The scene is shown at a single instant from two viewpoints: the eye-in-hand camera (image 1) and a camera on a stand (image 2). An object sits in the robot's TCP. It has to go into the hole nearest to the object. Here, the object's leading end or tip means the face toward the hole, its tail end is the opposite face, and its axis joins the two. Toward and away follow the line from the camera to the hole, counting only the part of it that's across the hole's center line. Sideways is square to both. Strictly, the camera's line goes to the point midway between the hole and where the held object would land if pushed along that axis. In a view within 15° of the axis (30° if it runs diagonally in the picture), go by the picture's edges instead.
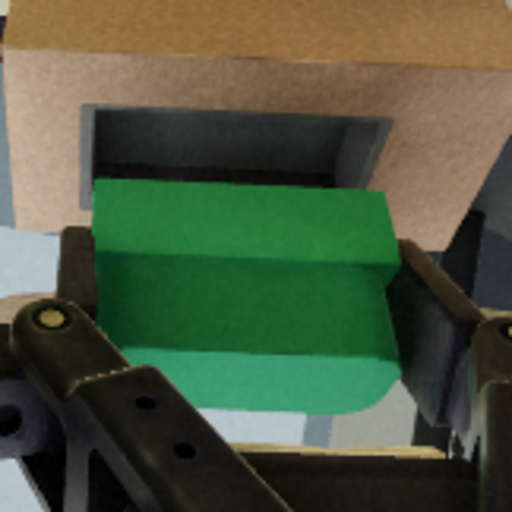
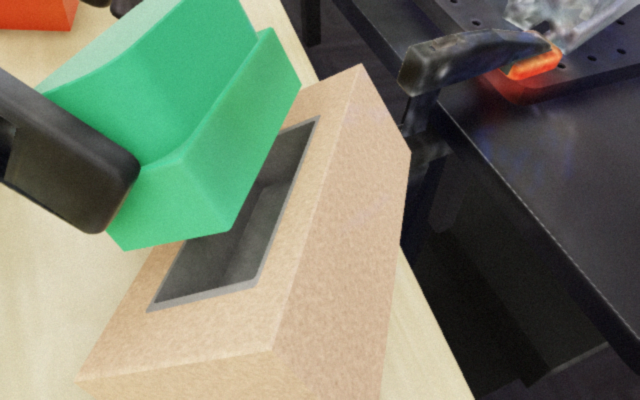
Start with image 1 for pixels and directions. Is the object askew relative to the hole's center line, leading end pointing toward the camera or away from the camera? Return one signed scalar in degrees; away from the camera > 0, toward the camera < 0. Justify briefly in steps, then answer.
Leading end at [228, 226]
30 mm back along its center line: [238, 343]
If it were straight, that would be at [239, 336]
The difference has a component of 8.2 px away from the camera
At about 2.67 px/mm, that's 8.2 / 2.67 = 3.1 mm
Its tail end leans asin(3.1 / 30) = 6° that way, so its leading end points toward the camera
=> -6
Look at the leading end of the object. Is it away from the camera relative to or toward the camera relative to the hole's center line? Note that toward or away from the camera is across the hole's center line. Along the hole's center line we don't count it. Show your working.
Image 1: leading end at [228, 226], hole at [226, 167]
Image 2: leading end at [222, 157], hole at [243, 202]
Let g be the gap along the axis, d the offset away from image 1's camera, and s the offset to the right in image 1
s ≈ -0.9 mm
In image 1 it looks 13.5 mm out along the axis: 0.7 g + 0.71 d = 13.5
In image 2 it looks 12.4 mm out along the axis: 0.91 g - 0.2 d + 0.37 s = 12.4
Solving: g = 14.9 mm, d = 4.3 mm
=> Away
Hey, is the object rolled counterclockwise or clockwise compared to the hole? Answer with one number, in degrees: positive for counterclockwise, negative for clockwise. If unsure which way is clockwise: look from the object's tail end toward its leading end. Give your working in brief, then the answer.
Across its leading end, its midline runs from [92, 220] to [364, 232]
Matched to the hole, that would run from [92, 220] to [364, 231]
So it's rolled about 0°
=> 0
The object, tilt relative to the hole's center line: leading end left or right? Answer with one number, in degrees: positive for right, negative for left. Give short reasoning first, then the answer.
Leading end at [228, 226]
30 mm back along its center line: [238, 343]
If it were straight, that would be at [239, 336]
The difference has a component of 1.7 px left
At about 4.94 px/mm, that's 1.7 / 4.94 = 0.3 mm
Its tail end leans asin(0.3 / 30) = 1° that way, so its leading end points right
=> +1
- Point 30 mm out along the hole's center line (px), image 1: [236, 265]
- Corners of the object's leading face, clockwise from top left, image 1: [93, 177], [386, 190], [345, 268], [90, 256]
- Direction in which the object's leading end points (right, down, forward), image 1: [0.03, -0.79, 0.61]
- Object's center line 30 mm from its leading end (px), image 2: [156, 57]
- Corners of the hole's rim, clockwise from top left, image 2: [235, 152], [316, 119], [254, 278], [152, 304]
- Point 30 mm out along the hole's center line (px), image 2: [174, 118]
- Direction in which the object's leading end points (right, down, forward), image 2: [0.41, 0.74, 0.53]
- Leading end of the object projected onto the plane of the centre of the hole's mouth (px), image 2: [254, 197]
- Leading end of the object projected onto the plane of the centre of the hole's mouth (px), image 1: [223, 180]
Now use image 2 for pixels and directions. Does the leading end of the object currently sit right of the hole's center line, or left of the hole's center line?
Right
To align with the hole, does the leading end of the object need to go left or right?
Left
